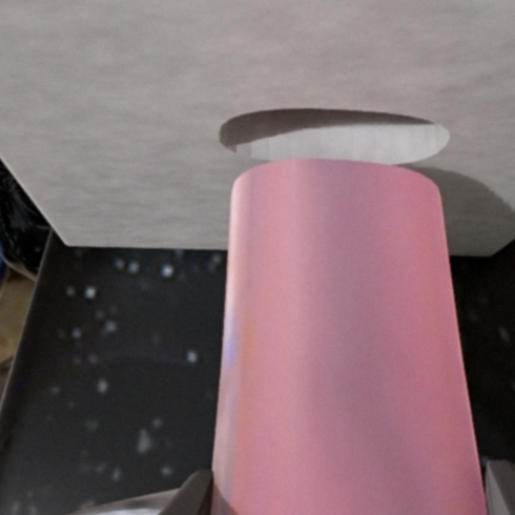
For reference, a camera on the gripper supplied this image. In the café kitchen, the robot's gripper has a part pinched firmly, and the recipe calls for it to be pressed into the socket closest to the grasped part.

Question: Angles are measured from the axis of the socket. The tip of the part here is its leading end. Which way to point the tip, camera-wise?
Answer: Toward the camera.

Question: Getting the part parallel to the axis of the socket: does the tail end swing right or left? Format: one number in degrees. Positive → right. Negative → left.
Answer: -1

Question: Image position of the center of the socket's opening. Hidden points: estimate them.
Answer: [334, 139]

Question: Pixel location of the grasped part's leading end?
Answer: [335, 200]

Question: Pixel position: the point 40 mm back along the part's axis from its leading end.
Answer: [345, 471]

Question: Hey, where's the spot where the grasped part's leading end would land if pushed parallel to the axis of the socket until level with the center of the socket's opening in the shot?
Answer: [335, 140]

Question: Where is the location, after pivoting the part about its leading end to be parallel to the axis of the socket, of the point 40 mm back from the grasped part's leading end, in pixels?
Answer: [338, 485]

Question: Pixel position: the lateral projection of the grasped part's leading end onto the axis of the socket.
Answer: [334, 199]
